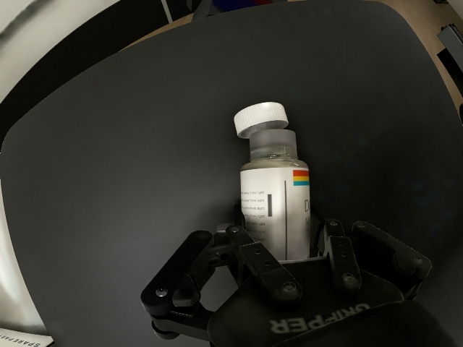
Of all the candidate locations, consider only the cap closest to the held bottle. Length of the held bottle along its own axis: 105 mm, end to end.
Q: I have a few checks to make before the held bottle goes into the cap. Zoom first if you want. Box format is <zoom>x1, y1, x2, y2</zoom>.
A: <zoom>170, 120, 360, 310</zoom>
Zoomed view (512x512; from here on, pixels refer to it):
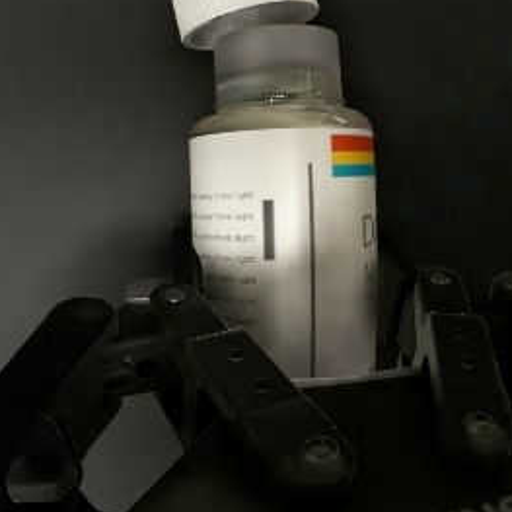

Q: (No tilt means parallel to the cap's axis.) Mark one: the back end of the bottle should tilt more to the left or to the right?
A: right

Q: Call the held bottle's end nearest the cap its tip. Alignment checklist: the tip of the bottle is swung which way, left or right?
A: right
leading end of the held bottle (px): (275, 41)
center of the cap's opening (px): (251, 27)
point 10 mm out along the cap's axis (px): (259, 60)
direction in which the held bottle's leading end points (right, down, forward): [-0.03, -1.00, 0.08]
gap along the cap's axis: 5.6 mm
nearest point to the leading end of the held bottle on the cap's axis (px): (255, 46)
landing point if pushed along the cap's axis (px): (270, 22)
